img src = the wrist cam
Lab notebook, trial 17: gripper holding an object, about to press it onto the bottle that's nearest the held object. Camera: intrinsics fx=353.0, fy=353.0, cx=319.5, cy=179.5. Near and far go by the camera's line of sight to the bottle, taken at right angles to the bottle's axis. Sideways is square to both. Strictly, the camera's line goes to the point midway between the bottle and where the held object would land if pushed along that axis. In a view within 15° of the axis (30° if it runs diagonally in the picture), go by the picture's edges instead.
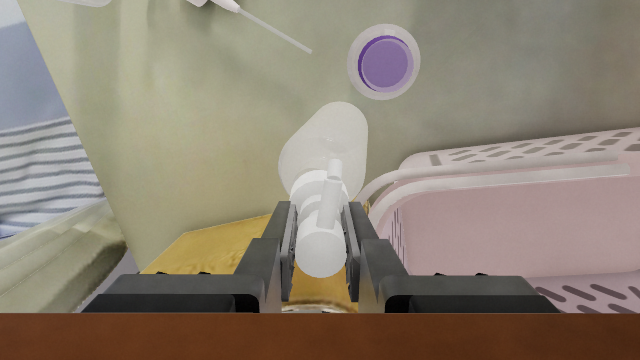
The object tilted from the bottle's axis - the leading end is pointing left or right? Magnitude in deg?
7 deg left

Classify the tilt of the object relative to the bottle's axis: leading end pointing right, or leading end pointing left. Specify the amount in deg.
7 deg left

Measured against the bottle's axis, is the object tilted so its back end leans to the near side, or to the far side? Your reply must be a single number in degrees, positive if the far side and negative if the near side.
-7

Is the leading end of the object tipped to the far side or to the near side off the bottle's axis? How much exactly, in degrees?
7 deg to the far side

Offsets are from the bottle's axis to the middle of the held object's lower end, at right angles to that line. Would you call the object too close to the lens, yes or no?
No
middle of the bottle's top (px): [317, 178]
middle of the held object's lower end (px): [318, 197]
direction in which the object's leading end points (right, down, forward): [-0.02, -0.26, 0.96]
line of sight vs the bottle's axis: 21 deg
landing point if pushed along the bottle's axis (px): [324, 183]
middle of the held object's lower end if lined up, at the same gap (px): [311, 192]
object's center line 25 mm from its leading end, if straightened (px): [309, 222]
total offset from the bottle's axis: 4.1 mm
